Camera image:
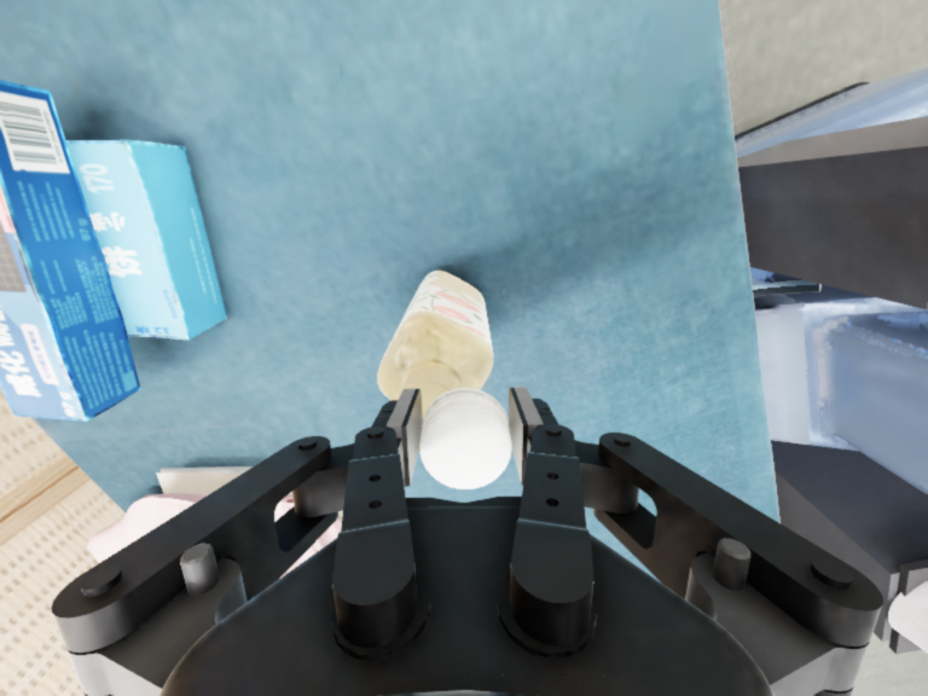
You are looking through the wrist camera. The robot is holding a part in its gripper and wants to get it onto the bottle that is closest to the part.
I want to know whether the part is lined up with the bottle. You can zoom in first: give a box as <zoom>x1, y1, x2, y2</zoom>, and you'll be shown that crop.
<zoom>350, 310, 580, 540</zoom>
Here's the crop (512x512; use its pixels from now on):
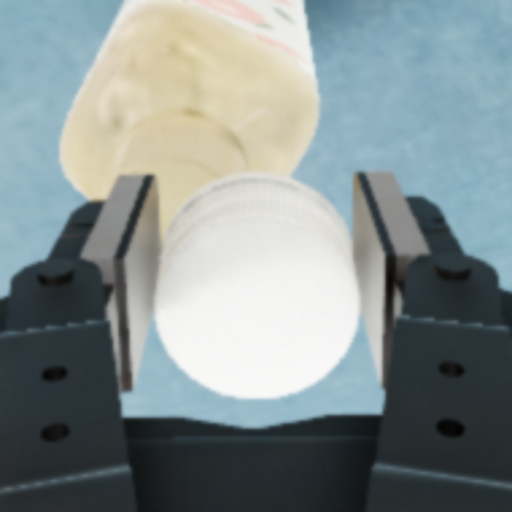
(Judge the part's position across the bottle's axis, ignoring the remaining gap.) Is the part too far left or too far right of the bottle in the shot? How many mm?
Right, 18 mm
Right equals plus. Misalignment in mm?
18 mm
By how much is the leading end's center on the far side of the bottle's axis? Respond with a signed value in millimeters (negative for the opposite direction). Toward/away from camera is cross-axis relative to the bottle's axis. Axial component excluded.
-2
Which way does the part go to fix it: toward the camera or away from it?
Away from the camera, 2 mm.
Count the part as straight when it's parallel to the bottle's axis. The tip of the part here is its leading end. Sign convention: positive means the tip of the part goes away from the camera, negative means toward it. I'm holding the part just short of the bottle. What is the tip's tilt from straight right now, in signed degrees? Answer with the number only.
8
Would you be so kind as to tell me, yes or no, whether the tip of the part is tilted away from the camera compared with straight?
Yes
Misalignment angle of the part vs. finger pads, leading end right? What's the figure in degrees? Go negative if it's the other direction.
0
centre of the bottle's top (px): [172, 222]
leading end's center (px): [256, 262]
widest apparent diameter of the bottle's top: 151 px
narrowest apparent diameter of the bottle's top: 129 px
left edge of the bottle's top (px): [95, 216]
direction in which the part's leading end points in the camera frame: [0.00, -0.25, 0.97]
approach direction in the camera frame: [0.01, -0.37, 0.93]
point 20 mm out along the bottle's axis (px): [162, 278]
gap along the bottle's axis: 15 mm
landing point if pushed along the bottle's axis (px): [256, 222]
